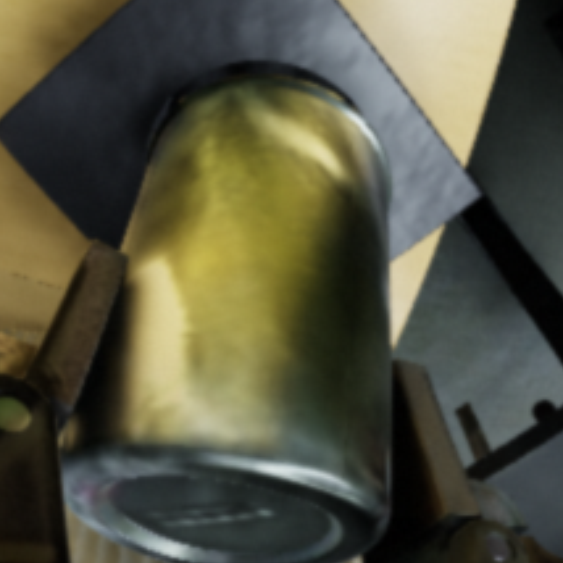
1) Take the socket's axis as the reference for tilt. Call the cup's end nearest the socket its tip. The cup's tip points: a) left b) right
b

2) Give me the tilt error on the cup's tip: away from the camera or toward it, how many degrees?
Toward the camera, 10°

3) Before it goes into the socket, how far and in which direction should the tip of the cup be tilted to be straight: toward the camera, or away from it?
10° away from the camera

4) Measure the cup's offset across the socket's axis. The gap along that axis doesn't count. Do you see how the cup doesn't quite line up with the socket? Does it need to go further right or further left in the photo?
It needs to go further left.

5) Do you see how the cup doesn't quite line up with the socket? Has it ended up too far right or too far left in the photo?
It's ended up too far right.

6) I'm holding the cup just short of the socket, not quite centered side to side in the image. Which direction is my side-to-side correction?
Leftward.
